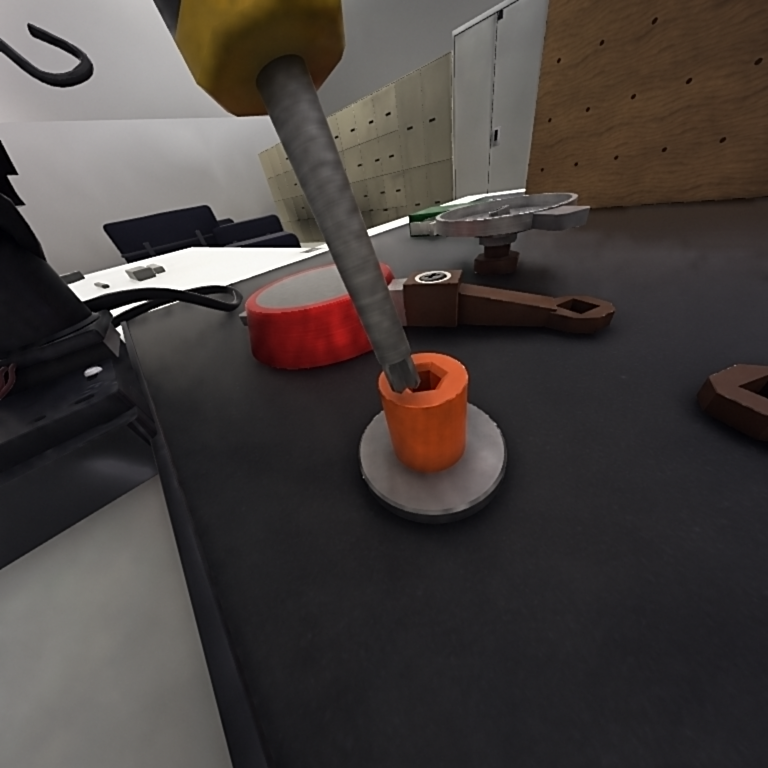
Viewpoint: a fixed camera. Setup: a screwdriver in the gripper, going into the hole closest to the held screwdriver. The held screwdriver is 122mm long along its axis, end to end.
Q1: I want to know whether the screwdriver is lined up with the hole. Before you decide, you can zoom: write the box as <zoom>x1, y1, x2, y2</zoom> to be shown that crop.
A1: <zoom>300, 260, 520, 480</zoom>
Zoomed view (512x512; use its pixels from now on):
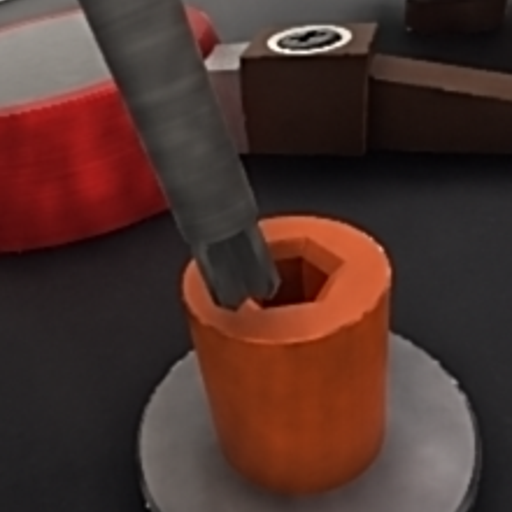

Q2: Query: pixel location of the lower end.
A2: (248, 293)

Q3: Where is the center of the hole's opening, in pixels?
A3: (282, 270)

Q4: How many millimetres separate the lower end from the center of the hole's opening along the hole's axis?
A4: 4 mm

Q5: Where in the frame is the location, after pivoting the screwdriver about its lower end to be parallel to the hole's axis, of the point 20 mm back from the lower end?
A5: (225, 139)

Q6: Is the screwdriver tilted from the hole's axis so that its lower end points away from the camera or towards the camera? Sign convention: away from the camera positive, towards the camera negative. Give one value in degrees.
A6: -6.5

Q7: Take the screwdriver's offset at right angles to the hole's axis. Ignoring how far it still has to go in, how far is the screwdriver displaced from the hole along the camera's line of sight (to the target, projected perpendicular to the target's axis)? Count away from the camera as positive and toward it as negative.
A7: -9 mm

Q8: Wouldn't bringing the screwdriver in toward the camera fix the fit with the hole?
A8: No

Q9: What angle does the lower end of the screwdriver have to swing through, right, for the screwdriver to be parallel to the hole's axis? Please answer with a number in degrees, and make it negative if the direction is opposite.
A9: -11.7

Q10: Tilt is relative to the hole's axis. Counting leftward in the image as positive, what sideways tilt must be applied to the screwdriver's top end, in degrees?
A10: -11.7°

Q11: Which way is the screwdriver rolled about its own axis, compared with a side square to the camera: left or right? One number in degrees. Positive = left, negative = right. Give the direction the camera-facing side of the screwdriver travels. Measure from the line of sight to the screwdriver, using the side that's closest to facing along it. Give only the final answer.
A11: 3.1

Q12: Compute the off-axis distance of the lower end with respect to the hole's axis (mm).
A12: 10
